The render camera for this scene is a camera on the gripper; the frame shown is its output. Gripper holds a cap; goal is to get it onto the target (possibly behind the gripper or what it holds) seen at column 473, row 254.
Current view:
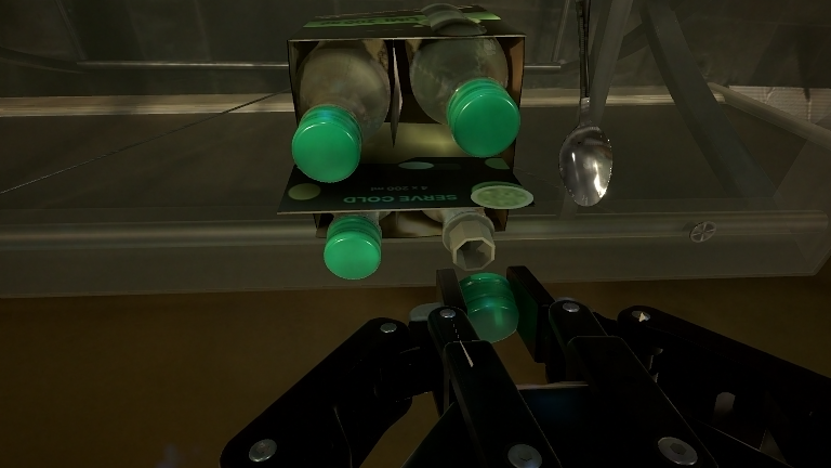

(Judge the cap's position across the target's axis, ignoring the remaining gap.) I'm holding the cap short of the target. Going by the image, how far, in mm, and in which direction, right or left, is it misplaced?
2 mm, left

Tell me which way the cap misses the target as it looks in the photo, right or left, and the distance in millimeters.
Left, 2 millimeters

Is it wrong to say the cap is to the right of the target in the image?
Yes

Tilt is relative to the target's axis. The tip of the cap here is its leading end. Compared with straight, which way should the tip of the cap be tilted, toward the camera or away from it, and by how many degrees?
Away from the camera, 7°

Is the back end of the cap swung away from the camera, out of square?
Yes

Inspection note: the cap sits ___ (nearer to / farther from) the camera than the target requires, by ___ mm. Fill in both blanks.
Farther from, 2 mm
